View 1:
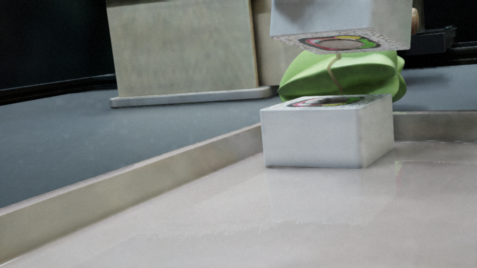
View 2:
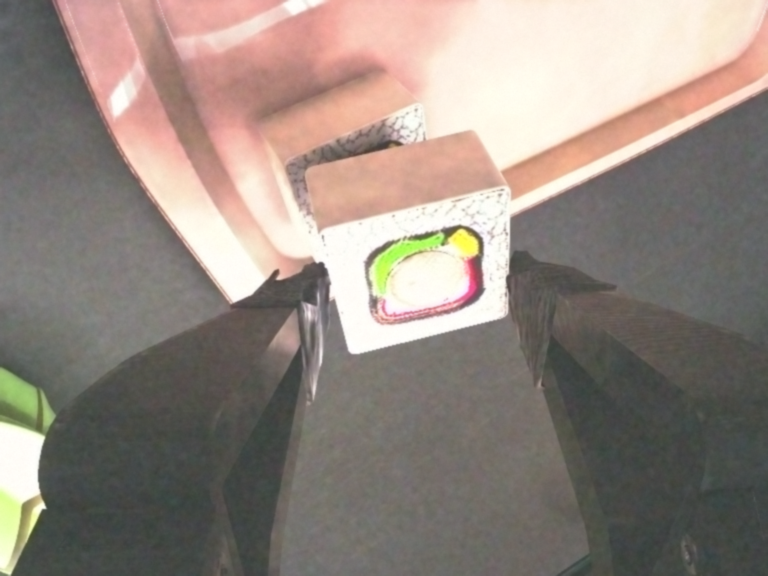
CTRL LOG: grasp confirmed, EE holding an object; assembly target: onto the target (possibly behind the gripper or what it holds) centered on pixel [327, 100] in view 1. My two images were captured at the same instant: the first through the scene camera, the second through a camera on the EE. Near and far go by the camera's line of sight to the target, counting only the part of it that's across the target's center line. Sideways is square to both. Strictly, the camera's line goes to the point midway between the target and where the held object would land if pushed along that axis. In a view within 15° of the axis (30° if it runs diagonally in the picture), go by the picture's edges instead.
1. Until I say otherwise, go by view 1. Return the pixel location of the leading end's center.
[341, 45]

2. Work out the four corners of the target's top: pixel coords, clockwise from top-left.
[256, 108], [302, 95], [393, 91], [359, 106]

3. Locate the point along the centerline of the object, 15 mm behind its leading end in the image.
[343, 2]

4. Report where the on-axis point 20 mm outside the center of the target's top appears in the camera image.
[323, 44]

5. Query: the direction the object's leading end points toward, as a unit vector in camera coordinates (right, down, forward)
[-0.06, 1.00, -0.02]

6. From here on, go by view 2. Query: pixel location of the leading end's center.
[399, 215]

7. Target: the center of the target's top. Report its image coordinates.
[369, 192]

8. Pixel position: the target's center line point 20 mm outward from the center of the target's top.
[406, 238]

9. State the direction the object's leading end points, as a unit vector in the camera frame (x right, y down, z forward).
[-0.21, -0.69, 0.69]

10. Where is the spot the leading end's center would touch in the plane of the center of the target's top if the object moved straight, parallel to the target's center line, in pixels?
[364, 172]

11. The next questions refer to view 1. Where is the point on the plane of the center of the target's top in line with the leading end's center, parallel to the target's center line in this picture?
[344, 99]

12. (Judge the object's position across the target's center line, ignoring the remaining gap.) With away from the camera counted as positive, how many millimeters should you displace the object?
2 mm

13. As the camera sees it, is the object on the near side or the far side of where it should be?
the near side

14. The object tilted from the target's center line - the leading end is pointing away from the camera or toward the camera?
Toward

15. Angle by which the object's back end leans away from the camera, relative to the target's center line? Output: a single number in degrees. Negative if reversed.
12

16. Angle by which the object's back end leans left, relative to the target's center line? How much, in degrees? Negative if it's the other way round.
-7

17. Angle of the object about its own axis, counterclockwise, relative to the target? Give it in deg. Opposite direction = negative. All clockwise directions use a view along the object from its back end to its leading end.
-3

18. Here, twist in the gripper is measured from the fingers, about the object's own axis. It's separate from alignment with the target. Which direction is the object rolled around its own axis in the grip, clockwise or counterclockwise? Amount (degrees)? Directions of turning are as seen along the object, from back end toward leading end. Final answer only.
Counterclockwise, 6°
